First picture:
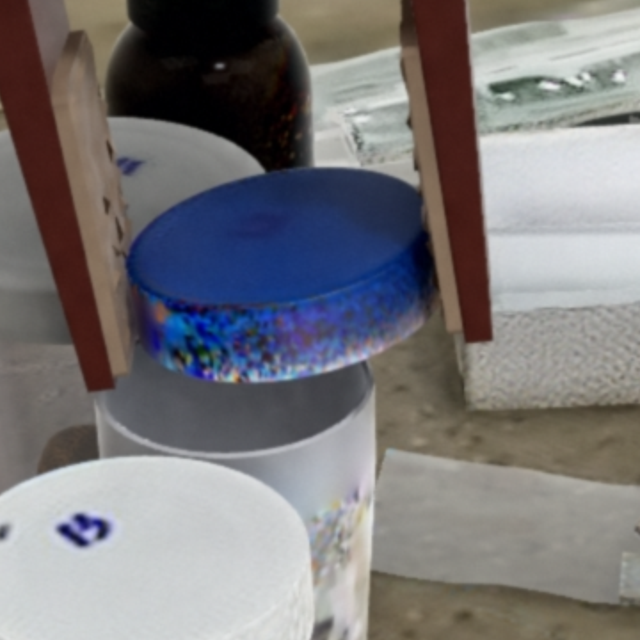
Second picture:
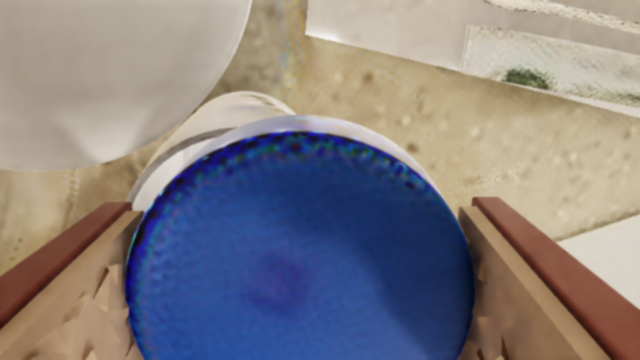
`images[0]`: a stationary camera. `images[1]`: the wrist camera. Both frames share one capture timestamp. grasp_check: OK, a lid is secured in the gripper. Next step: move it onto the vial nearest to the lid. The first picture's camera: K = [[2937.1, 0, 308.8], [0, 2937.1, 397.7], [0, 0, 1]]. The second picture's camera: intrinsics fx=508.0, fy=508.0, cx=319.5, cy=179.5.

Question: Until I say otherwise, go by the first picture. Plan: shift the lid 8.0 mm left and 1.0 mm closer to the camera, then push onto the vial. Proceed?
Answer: No. Tilt the lid's tail end 7 degrees right and 3 degrees closer to the camera, pivoting on its leading end. Then make that move, and slide it straight on.
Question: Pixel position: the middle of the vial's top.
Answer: (233, 381)
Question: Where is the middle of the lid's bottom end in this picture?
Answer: (291, 306)
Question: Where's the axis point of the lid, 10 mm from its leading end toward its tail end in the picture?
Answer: (278, 237)
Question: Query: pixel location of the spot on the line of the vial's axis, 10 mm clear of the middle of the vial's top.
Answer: (230, 314)
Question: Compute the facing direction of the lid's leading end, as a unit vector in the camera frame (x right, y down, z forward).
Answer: [0.16, 0.86, 0.47]
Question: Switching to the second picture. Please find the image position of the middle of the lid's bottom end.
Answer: (303, 265)
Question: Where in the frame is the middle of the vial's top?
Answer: (244, 246)
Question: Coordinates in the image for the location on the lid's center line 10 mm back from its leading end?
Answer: (300, 304)
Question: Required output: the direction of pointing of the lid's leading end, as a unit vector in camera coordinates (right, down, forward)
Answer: [0.00, -0.29, 0.96]
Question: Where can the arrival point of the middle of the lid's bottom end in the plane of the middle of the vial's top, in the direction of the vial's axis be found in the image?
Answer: (296, 233)
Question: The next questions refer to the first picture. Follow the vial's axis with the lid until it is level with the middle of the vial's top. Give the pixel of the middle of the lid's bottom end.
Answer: (294, 373)
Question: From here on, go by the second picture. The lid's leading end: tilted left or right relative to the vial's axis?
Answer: Right
